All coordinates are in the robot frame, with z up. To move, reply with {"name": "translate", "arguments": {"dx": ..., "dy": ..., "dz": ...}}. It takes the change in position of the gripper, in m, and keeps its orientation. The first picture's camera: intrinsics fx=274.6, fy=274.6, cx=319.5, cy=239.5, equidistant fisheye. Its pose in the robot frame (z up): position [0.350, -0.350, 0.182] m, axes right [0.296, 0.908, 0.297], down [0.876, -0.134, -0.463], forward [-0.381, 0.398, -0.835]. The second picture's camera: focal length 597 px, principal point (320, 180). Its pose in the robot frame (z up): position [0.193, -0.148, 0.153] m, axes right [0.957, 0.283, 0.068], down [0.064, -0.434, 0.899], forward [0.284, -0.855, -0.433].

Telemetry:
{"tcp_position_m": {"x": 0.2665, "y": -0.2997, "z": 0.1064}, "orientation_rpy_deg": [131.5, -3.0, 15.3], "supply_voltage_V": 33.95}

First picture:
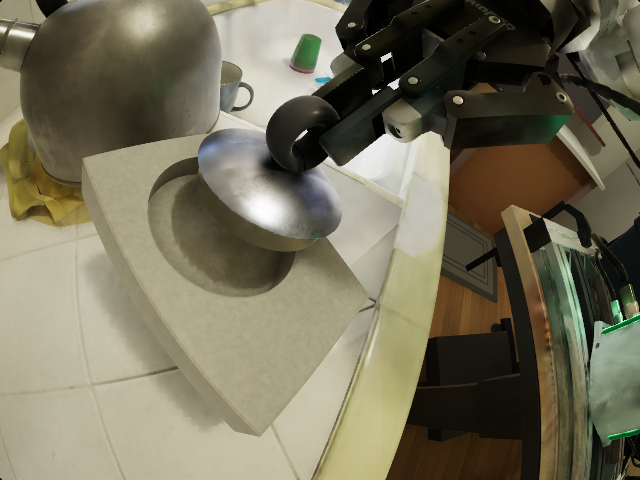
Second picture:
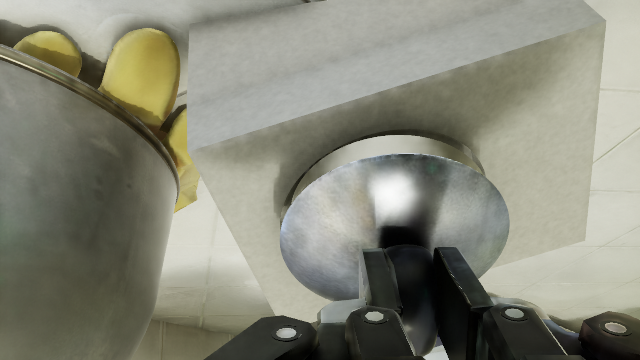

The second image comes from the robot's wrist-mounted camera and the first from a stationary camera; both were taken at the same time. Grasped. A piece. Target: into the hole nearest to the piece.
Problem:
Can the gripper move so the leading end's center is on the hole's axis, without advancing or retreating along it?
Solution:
{"name": "translate", "arguments": {"dx": 0.0065, "dy": -0.0124, "dz": 0.0053}}
